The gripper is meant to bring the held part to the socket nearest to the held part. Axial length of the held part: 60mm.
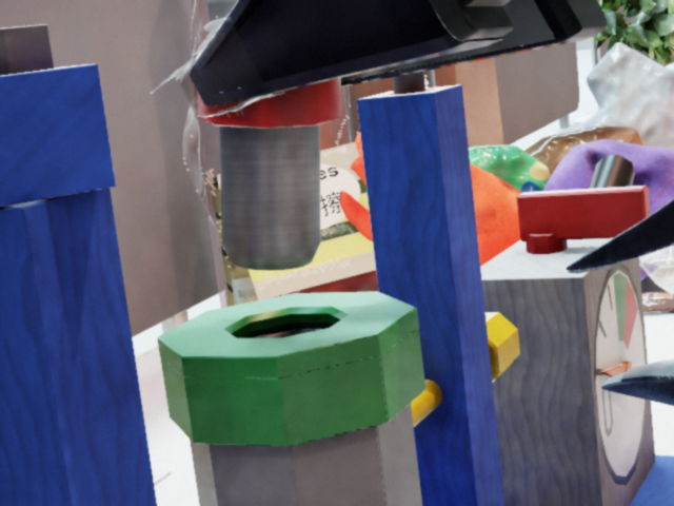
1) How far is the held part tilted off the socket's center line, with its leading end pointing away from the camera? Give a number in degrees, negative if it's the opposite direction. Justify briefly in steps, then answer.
If it were straight, the held part would be seen about 80° from end-on
It's seen about 77° from end-on
Its back end leans 80 - 77 = 3° towards the camera, so its leading end points away from the camera
Answer: +3

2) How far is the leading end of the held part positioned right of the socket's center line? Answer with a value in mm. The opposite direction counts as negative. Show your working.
Leading end at (271, 261), socket at (285, 323)
Gap along the axis ≈ 16.1 mm
Pushed straight in, it lands at (279, 322)
Its miss has a component of 6.0 px left
Scale that way ≈ 3.91 px/mm
Offset = 6.0 / 3.91 = 1.5 mm
Answer: -1.5

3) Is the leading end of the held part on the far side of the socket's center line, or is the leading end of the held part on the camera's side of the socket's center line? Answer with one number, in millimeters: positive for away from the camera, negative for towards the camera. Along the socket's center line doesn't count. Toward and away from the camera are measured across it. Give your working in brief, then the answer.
Leading end at (271, 261), socket at (285, 323)
Gap along the axis ≈ 16.1 mm
Pushed straight in, it lands at (279, 322)
Its miss has a component of 1.1 px away from the camera
Scale that way ≈ 0.85 px/mm
Offset = 1.1 / 0.85 = 1.3 mm
Answer: +1.3

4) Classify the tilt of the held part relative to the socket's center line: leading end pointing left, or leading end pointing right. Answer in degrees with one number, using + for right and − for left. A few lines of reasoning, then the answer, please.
Leading end at (271, 261)
30 mm back along its center line: (269, 144)
If it were straight, that would be at (256, 144)
The difference has a component of 13.4 px right
At about 4.0 px/mm, that's 13.4 / 4.0 = 3.4 mm
Its back end leans asin(3.4 / 30) = 7° that way, so its leading end points left
Answer: -7
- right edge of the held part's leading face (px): (314, 260)
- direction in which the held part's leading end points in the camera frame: [0.00, 0.98, 0.22]
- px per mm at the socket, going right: 3.9
